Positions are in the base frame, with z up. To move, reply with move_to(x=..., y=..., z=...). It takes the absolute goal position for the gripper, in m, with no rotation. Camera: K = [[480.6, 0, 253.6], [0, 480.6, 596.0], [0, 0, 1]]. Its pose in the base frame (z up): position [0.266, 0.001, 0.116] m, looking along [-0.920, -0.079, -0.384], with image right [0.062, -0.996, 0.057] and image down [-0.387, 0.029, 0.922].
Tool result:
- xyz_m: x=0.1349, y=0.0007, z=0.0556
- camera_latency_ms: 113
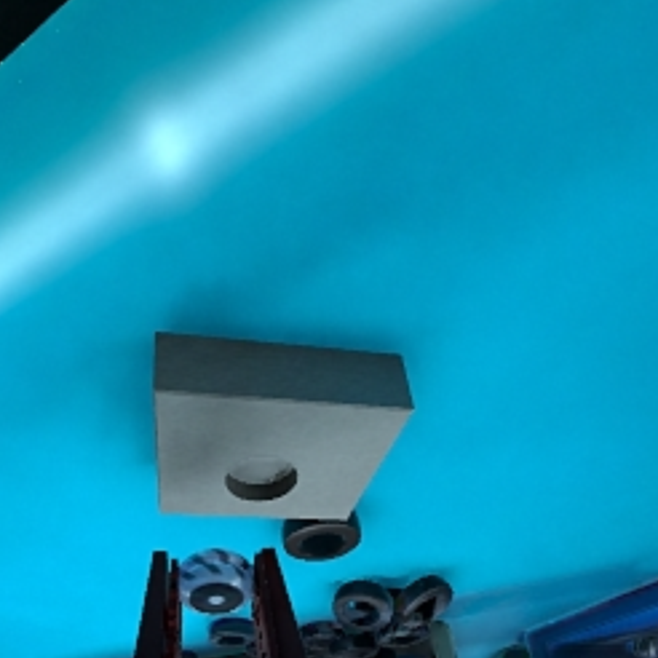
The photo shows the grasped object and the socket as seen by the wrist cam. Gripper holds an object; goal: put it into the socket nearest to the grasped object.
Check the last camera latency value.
113 ms
